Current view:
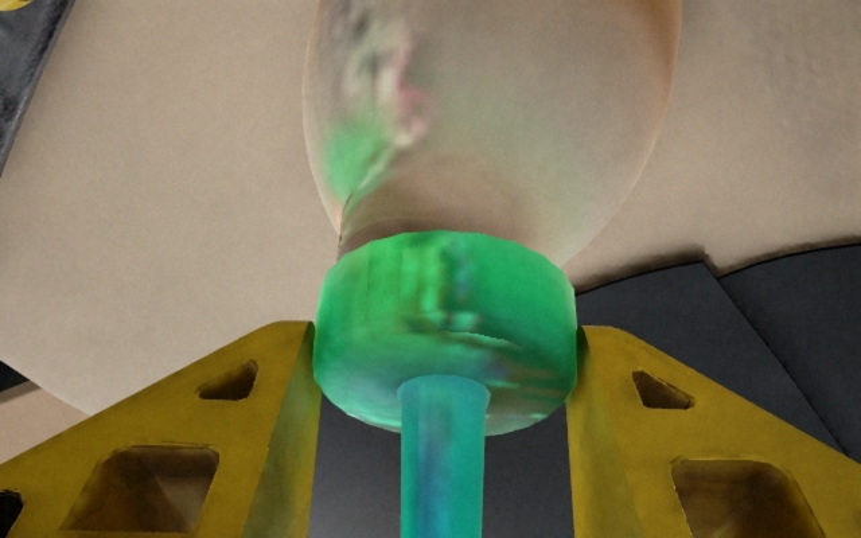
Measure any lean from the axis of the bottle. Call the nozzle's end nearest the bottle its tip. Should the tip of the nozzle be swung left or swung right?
It should be swung right.

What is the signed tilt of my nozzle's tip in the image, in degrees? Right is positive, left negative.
-11°

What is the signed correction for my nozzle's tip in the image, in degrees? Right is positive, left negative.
11°

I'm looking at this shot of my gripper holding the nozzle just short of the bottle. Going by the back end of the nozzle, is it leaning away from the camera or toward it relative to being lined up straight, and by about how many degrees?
Away from the camera, 10°

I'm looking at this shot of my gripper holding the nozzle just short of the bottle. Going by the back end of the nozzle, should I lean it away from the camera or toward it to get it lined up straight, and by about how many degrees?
Toward the camera, 10°

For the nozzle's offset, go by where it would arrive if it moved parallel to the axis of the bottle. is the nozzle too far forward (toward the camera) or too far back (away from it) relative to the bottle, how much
too far forward, 4.4 mm

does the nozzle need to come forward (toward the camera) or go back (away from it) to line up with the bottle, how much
back, 4.4 mm

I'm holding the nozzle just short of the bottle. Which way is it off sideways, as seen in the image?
Right.

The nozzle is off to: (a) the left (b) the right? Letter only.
b
